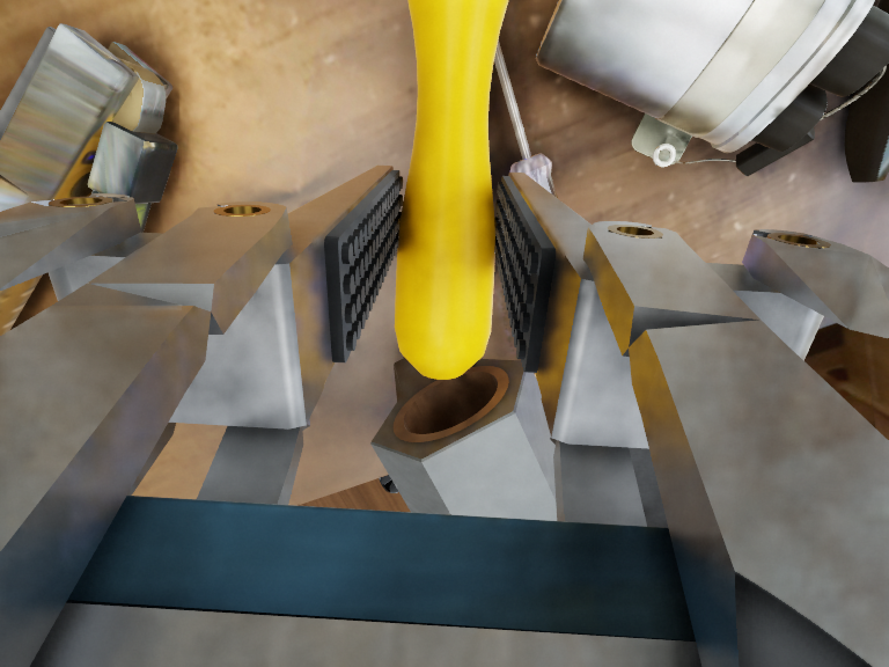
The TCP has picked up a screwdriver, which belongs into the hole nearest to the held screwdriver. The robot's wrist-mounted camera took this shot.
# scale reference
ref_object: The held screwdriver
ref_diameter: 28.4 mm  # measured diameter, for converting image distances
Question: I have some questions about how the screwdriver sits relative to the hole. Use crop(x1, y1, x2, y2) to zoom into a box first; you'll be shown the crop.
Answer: crop(70, 0, 620, 550)
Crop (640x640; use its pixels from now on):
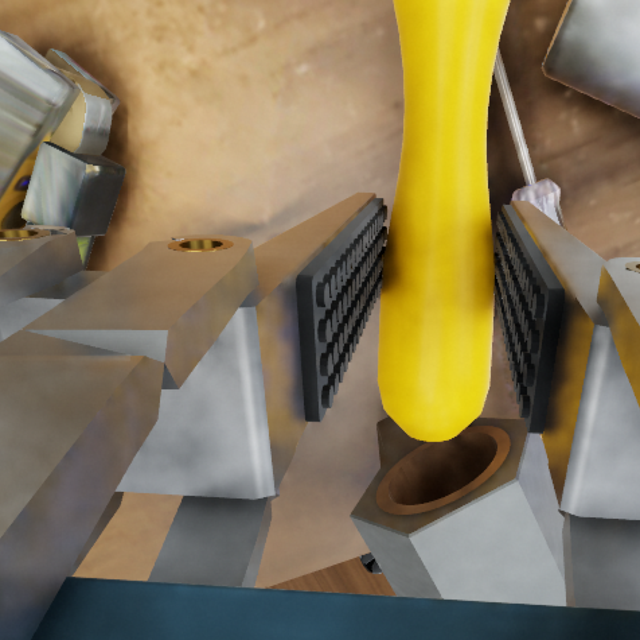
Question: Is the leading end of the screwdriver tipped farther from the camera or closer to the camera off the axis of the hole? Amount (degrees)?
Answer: 7° farther
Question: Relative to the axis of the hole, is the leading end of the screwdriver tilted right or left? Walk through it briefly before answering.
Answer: Leading end at (431, 429)
50 mm back along its center line: (438, 233)
If it were straight, that would be at (343, 253)
The difference has a component of 92.3 px right
At about 4.27 px/mm, that's 92.3 / 4.27 = 21.6 mm
Its tail end leans asin(21.6 / 50) = 26° that way, so its leading end points left
=> left
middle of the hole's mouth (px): (441, 466)
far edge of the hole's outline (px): (431, 445)
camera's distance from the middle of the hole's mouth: 14.8 cm
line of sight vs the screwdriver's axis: 65°
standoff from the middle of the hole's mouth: 10.6 mm
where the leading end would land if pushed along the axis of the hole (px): (448, 462)
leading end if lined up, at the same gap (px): (425, 433)
